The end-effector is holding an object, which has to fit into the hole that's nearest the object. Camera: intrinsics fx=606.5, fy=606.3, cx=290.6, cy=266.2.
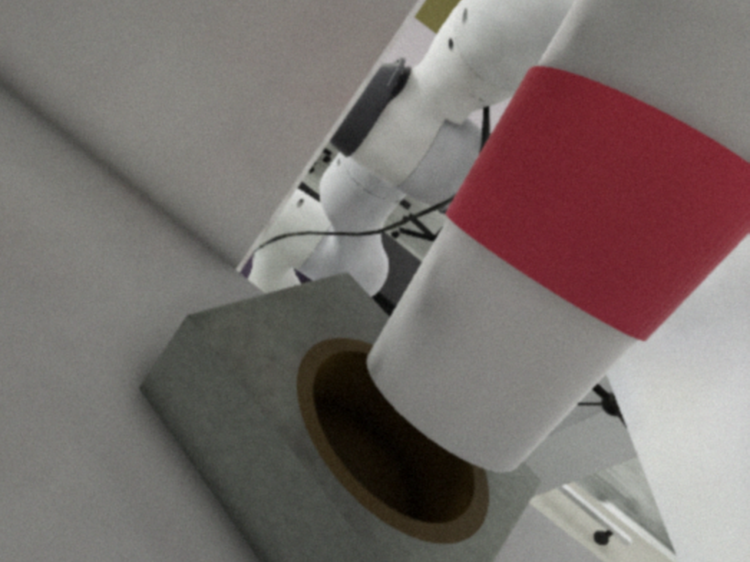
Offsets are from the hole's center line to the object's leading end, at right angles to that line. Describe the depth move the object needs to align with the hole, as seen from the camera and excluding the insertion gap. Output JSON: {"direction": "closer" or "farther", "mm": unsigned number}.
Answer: {"direction": "closer", "mm": 12}
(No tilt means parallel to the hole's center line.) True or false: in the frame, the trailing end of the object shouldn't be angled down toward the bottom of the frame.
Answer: False
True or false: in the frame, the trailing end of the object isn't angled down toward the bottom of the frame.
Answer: True
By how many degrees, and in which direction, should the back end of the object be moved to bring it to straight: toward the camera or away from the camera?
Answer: 10°, toward the camera
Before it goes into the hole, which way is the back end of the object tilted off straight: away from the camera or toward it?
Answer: The back end is tilted 10° away from the camera.
